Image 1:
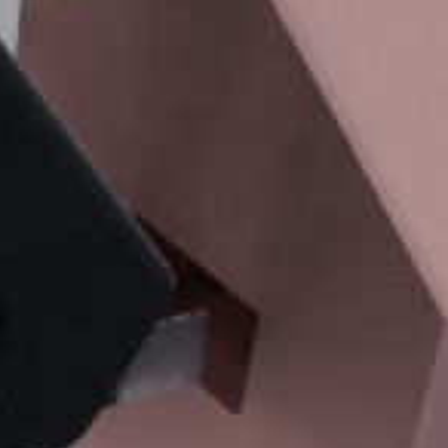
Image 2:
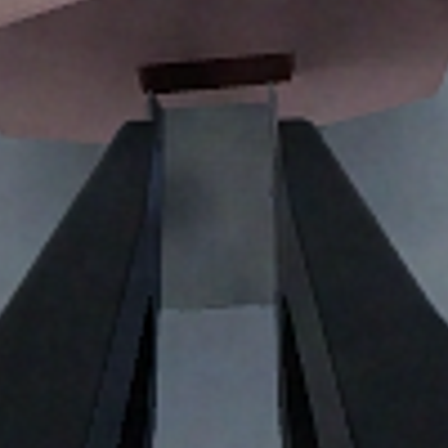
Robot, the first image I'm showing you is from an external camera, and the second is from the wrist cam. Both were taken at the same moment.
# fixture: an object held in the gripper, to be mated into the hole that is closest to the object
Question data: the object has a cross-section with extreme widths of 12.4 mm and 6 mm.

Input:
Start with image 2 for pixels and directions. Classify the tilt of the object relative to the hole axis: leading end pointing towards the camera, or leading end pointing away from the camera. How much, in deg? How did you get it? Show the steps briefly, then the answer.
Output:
If it were straight, the object would be seen about 72° from end-on
It's seen about 71° from end-on
Its rear end leans 72 - 71 = 1° towards the camera, so its leading end points away from the camera
Answer: 1 degree away
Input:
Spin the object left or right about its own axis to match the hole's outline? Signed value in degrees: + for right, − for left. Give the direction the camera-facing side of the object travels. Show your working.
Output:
Across its leading end, its midline runs from (152, 101) to (275, 92)
Matched to the hole, that would run from (151, 98) to (276, 95)
So it's rolled about 7° left
Answer: 7
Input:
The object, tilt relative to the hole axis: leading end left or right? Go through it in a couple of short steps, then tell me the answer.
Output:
Leading end at (213, 97)
10 mm back along its center line: (214, 198)
If it were straight, that would be at (221, 198)
The difference has a component of 6.7 px left
At about 10.55 px/mm, that's 6.7 / 10.55 = 0.6 mm
Its rear end leans asin(0.6 / 10) = 3° that way, so its leading end points right
Answer: Right
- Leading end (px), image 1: (155, 315)
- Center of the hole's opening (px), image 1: (185, 313)
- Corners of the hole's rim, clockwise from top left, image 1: (131, 209), (259, 314), (239, 420), (118, 313)
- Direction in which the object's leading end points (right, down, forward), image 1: [0.85, -0.27, 0.45]
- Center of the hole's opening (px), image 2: (216, 74)
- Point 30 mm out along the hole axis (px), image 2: (242, 401)
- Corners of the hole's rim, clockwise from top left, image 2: (135, 65), (295, 51), (292, 82), (143, 95)
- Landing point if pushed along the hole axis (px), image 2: (212, 74)
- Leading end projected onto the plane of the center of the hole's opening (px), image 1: (181, 307)
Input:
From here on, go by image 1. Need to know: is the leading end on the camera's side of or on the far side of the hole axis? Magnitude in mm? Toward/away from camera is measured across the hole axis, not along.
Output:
0.2 mm to the far side
